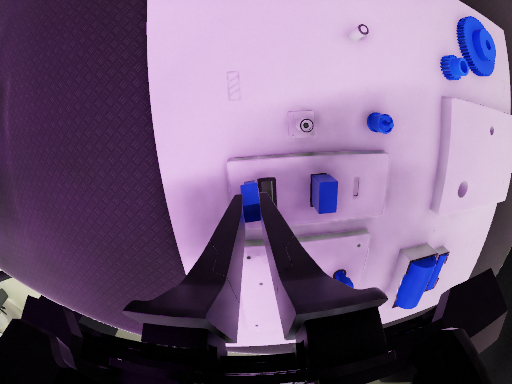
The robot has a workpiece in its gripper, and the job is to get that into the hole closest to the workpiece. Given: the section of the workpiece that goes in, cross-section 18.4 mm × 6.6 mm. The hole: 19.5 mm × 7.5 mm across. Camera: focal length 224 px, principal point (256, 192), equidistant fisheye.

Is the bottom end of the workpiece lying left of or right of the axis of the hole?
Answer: left
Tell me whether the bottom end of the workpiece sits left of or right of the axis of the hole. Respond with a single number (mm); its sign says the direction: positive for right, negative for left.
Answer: -9.8
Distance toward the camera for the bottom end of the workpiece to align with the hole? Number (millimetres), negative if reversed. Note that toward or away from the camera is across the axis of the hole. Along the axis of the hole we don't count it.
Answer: -5.6
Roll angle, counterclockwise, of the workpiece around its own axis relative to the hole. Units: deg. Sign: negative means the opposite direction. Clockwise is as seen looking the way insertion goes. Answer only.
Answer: 6
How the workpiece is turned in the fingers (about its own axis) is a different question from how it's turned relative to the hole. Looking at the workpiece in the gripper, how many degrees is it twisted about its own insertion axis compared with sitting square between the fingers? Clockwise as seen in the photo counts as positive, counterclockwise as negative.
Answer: -6°
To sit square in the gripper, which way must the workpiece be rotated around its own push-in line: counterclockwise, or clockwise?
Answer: It must be rotated clockwise, by 6 degrees.
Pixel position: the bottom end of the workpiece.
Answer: (252, 194)
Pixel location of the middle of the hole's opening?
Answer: (267, 195)
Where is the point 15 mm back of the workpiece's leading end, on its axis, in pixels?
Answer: (252, 204)
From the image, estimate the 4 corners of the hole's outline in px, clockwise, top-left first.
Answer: (260, 181), (272, 180), (273, 207), (262, 208)
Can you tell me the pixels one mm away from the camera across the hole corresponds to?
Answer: 1.4
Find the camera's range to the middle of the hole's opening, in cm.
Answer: 15.0 cm
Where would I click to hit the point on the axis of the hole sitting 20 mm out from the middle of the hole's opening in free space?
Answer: (269, 207)
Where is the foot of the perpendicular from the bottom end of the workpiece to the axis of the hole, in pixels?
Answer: (268, 201)
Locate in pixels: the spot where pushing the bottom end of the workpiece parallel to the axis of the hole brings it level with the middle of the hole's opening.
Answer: (251, 188)
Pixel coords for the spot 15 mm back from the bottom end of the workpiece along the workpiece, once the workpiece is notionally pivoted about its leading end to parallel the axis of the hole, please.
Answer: (252, 204)
